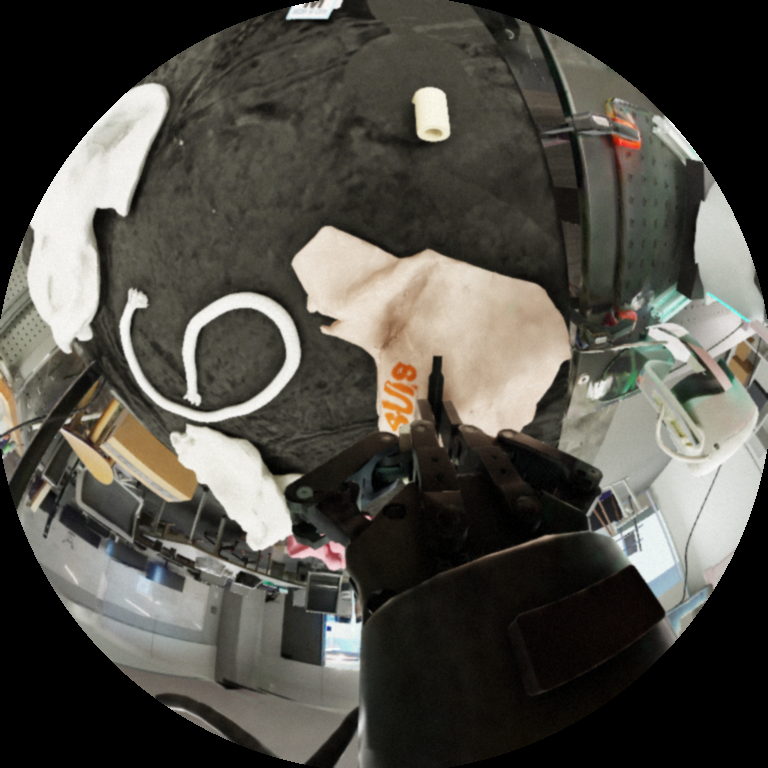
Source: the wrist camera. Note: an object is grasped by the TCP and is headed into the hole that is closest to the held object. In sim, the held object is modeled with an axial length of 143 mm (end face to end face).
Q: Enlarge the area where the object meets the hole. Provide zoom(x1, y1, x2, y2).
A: zoom(180, 0, 640, 460)
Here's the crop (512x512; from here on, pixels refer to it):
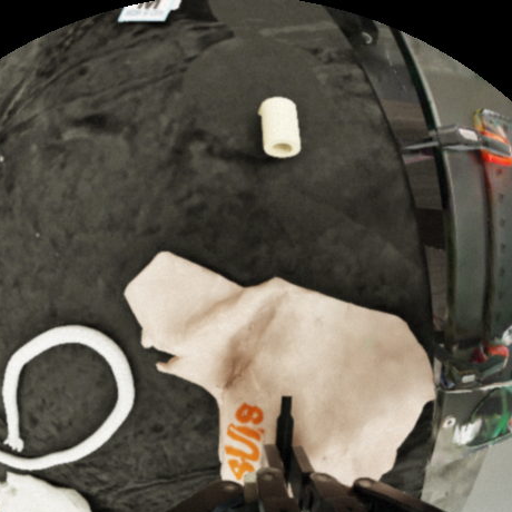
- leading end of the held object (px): [286, 395]
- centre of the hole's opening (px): [282, 148]
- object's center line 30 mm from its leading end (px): [283, 448]
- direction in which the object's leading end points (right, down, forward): [0.01, -0.96, -0.27]
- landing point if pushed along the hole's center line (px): [282, 154]
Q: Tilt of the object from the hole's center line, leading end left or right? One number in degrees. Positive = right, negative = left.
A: 1
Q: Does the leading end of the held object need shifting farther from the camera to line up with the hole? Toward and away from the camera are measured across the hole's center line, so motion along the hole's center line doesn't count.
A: no
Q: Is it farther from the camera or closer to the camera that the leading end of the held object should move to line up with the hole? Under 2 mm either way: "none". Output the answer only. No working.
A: closer
